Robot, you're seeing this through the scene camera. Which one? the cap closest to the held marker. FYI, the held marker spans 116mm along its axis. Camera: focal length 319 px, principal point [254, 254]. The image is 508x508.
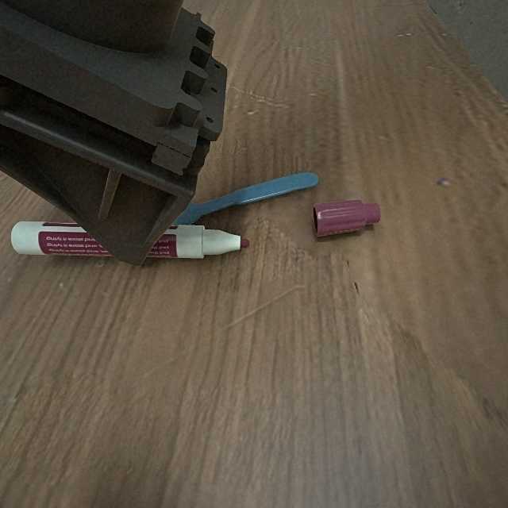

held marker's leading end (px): [249, 243]
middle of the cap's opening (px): [315, 220]
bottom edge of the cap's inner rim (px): [317, 234]
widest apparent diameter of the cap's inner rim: 28 px
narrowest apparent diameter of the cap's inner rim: 3 px
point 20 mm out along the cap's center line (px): [276, 225]
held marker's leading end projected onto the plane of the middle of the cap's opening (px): [316, 234]

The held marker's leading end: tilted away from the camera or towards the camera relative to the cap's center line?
away

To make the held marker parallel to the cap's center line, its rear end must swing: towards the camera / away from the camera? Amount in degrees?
away, 9°

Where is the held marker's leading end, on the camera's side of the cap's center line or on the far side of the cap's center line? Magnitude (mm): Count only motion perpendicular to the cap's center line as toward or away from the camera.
Unclear from this view: somewhere between 12.0 mm to the camera's side and 7.0 mm to the far side. I'd look again from closer, or from another side.

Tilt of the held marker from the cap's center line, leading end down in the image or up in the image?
down

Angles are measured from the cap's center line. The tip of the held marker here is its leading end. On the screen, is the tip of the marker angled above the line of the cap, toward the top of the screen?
No
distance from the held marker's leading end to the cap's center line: 7.8 mm
